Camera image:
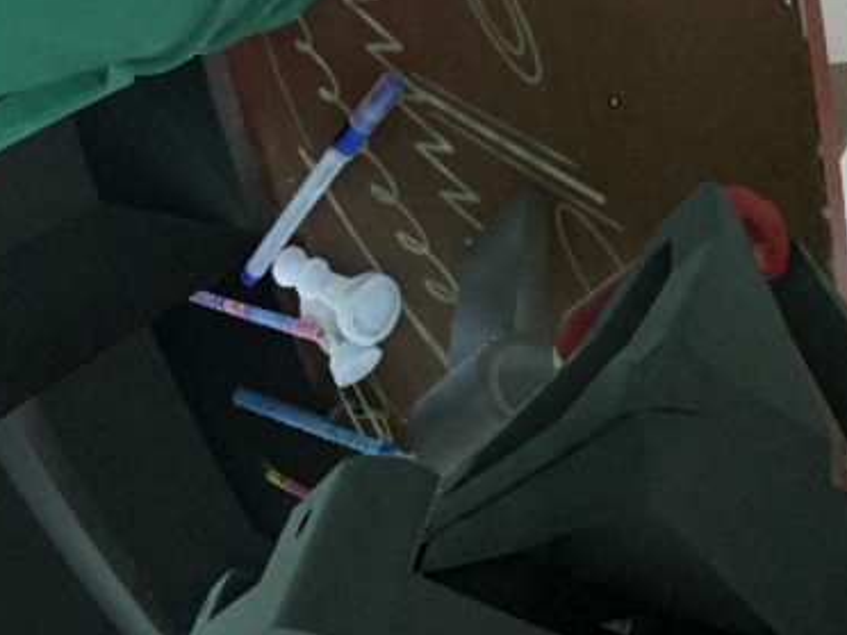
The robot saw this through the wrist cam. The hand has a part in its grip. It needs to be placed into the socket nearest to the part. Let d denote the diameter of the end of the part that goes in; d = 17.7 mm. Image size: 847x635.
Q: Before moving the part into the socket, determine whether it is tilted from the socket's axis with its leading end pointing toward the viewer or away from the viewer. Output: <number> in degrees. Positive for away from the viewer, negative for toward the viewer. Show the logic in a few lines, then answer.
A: If it were straight, the part would be seen about 42° from end-on
It's seen about 39° from end-on
Its rear end leans 42 - 39 = 3° toward the viewer, so its leading end points away from the viewer
Answer: 3
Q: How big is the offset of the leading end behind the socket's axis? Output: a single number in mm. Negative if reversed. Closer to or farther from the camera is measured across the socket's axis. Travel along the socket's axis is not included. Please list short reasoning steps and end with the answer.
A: Leading end at (567, 358), socket at (530, 385)
Gap along the axis ≈ 22.1 mm
Pushed straight in, it lands at (520, 391)
Its miss has a component of 11.4 px toward the viewer
Scale that way ≈ 3.07 px/mm
Offset = 11.4 / 3.07 = 3.7 mm
Answer: -3.7
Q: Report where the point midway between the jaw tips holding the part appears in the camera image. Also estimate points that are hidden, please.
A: (734, 233)
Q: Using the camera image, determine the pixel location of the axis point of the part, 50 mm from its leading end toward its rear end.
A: (705, 263)
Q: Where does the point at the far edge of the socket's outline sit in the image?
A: (553, 369)
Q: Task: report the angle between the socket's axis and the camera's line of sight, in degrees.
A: 38°
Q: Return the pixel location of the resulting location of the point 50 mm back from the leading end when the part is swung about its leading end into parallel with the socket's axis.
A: (708, 255)
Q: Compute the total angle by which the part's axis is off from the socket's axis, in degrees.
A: 3°
